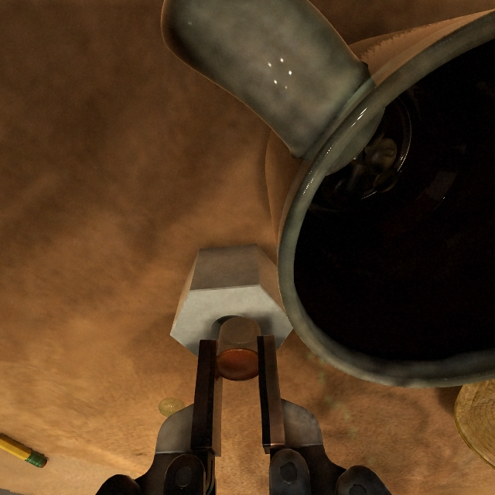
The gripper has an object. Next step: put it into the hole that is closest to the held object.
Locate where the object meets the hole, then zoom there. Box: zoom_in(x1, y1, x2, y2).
zoom_in(200, 290, 300, 390)
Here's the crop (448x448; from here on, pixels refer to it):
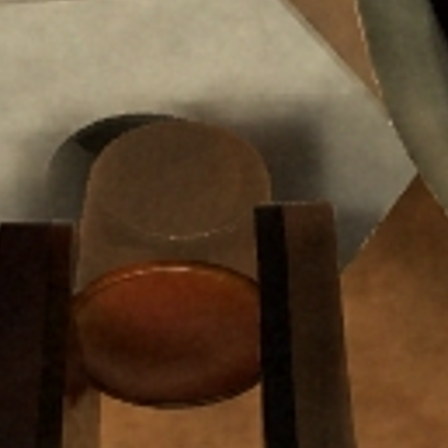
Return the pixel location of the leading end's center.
(179, 179)
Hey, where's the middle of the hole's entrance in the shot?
(143, 183)
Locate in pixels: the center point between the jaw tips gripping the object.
(175, 256)
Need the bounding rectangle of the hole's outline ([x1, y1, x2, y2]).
[45, 113, 239, 248]
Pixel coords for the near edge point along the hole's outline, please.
(145, 111)
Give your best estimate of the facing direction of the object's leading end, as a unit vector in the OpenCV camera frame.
[0.00, -0.54, 0.84]
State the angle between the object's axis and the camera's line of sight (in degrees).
48
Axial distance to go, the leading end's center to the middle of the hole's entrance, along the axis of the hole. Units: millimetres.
1.6 mm
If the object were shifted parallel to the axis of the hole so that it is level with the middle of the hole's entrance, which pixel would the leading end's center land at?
(179, 167)
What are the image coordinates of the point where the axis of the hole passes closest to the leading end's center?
(142, 195)
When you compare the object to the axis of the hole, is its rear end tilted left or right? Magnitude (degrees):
1° left
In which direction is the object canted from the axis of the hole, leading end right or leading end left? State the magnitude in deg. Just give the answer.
1° right
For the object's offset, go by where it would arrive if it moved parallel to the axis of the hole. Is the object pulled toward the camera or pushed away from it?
pulled
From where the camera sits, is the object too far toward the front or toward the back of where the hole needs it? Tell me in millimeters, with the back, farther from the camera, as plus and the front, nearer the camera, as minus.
-2.5 mm
